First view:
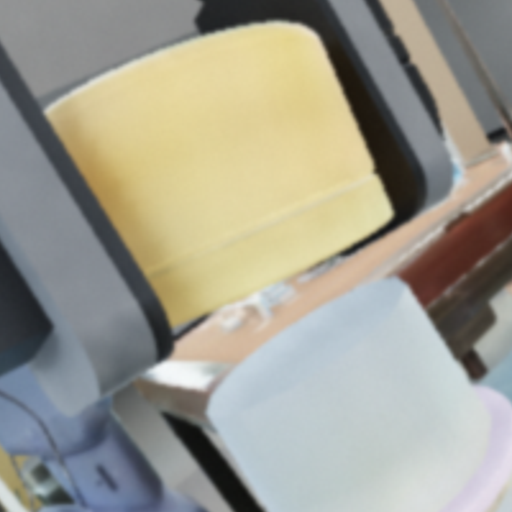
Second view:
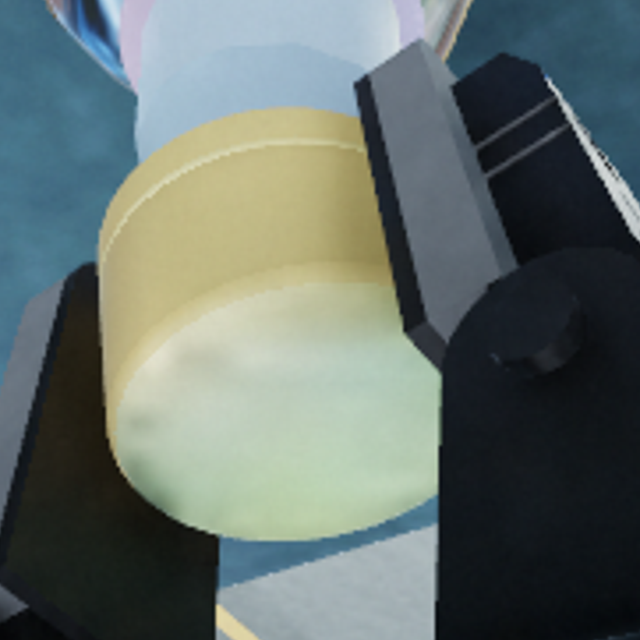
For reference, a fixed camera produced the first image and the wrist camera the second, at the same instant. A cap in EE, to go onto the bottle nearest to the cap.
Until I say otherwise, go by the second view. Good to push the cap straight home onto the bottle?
Not yet. Tilt the cap's back end 8° left, pivoting on its leading end. Move the cap 3 mm toward the camera. Then slide it straight on.
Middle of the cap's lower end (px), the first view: (258, 273)
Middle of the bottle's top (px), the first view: (306, 341)
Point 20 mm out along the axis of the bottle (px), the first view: (207, 192)
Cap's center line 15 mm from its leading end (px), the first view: (196, 143)
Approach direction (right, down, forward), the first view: [0.51, 0.83, 0.21]
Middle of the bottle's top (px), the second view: (272, 156)
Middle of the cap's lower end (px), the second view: (272, 247)
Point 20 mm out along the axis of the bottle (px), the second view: (270, 308)
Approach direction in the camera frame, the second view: [0.03, -0.62, 0.78]
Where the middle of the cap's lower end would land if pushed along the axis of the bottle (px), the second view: (273, 177)
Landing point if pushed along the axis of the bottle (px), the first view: (307, 347)
